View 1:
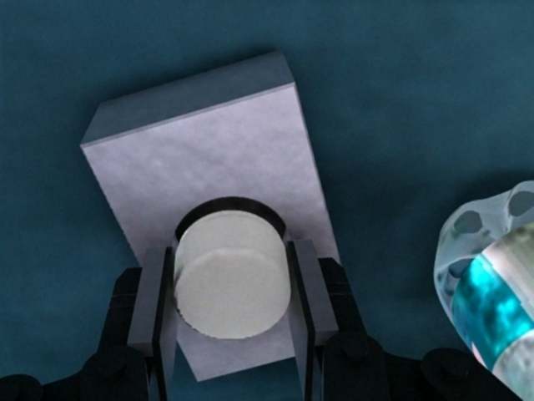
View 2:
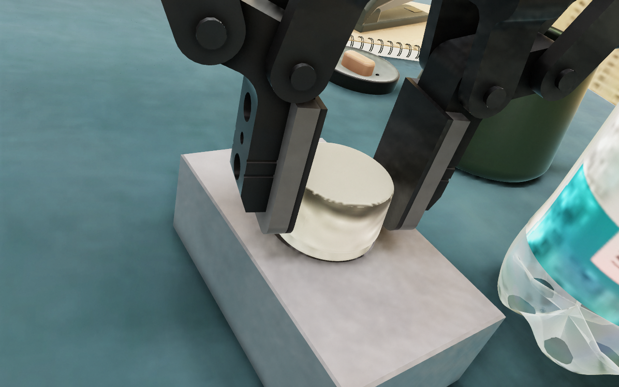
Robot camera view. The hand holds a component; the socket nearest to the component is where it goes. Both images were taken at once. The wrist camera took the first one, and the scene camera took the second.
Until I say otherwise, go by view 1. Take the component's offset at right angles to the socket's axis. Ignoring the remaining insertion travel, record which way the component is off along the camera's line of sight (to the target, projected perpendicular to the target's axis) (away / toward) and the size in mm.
Away, 2.1 mm

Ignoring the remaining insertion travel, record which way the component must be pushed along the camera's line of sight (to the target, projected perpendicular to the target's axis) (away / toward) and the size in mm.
Toward, 2.1 mm
